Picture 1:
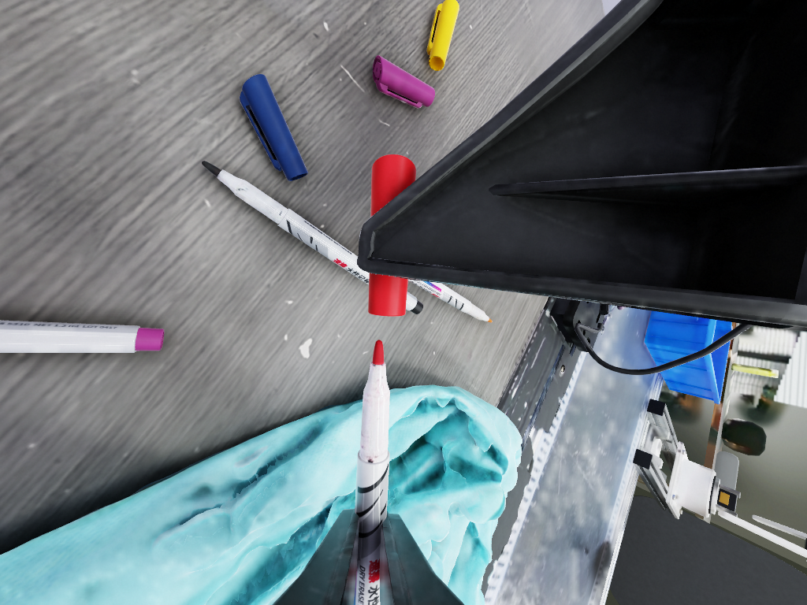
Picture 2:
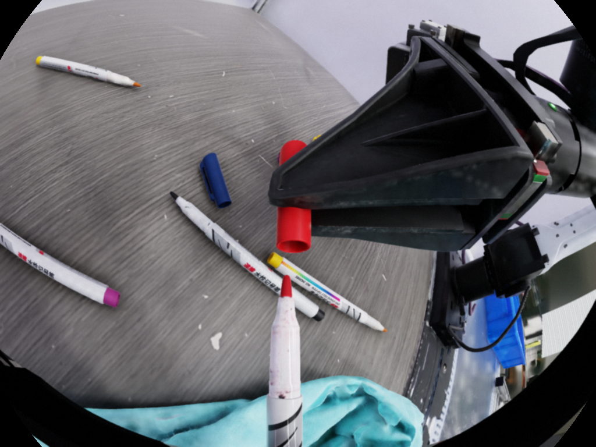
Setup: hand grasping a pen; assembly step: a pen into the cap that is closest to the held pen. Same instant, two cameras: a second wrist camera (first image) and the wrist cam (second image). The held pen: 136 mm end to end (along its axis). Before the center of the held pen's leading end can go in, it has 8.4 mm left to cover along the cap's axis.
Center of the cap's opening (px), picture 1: [386, 313]
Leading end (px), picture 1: [379, 340]
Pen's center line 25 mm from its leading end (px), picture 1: [375, 419]
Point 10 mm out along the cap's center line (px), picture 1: [385, 347]
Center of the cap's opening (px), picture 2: [293, 247]
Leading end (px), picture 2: [286, 275]
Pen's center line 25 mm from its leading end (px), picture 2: [285, 358]
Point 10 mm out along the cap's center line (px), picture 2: [292, 278]
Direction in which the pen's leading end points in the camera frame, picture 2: [0.01, -0.88, 0.48]
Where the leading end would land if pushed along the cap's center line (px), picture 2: [287, 249]
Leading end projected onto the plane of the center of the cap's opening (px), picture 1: [380, 312]
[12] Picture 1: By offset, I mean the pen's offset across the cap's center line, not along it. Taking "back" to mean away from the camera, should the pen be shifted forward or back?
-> forward
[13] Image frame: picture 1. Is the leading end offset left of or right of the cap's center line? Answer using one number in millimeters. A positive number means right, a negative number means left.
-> -1.8
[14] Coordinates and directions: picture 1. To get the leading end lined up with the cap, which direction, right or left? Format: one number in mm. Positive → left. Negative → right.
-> -1.8
